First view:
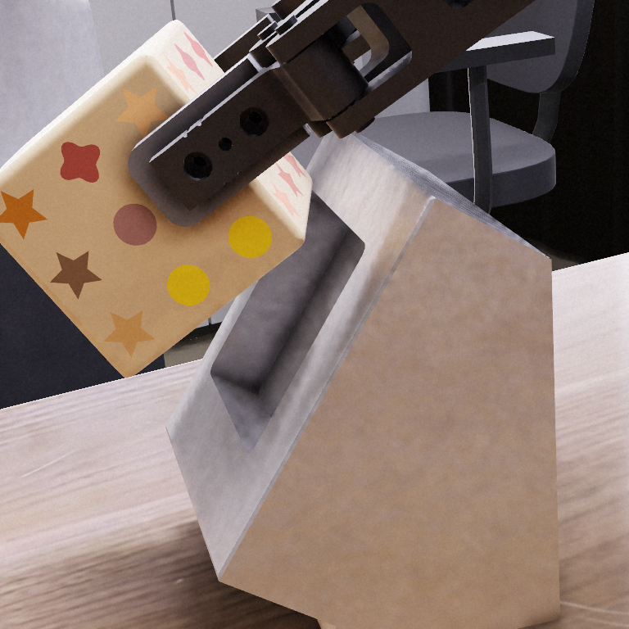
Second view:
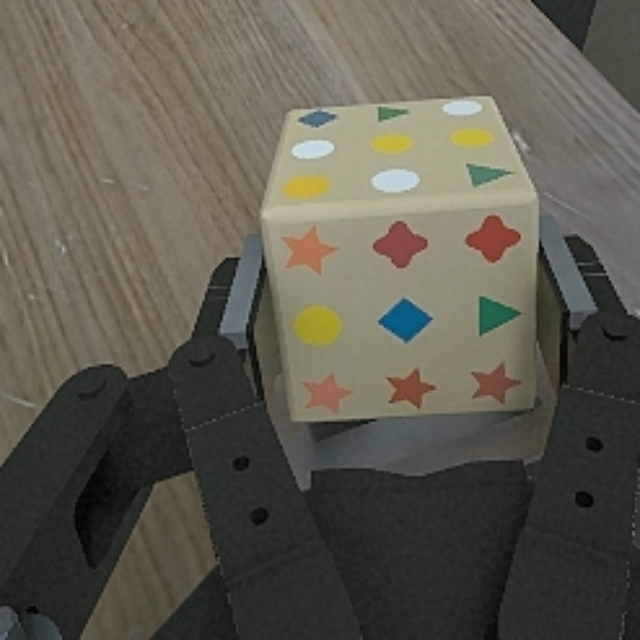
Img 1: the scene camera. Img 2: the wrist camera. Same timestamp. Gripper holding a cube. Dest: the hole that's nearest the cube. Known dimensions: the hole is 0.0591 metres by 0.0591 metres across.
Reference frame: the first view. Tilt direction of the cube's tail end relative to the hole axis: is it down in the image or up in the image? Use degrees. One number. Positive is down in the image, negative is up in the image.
-23
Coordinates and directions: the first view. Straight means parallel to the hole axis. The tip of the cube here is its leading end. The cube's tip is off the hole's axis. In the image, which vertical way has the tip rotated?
Down
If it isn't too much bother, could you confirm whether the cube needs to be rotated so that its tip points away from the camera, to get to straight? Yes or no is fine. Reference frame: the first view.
Yes
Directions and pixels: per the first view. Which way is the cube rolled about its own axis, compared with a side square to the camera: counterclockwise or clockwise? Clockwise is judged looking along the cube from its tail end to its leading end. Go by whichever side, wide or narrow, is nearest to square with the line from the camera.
clockwise
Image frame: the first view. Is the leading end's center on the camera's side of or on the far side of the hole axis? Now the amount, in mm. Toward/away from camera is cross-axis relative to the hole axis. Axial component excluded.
far side, 4 mm
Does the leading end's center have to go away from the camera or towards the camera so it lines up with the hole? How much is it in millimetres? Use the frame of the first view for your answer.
towards, 4 mm
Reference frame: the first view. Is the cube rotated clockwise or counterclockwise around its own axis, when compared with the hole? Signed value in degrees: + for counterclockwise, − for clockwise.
-11
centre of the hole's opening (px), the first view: (281, 314)
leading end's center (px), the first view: (226, 277)
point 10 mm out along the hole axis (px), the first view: (247, 298)
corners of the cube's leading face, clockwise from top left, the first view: (159, 305), (315, 182), (307, 244), (127, 383)
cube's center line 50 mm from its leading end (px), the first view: (96, 128)
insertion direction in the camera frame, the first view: [0.84, 0.40, 0.35]
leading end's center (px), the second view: (405, 338)
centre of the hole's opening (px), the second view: (405, 399)
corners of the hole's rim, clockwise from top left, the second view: (299, 394), (477, 331), (546, 405), (304, 494)
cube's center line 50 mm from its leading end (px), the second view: (394, 172)
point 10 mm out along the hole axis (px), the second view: (394, 364)
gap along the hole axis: 16 mm
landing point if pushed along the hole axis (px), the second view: (423, 395)
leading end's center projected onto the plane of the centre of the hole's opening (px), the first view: (280, 303)
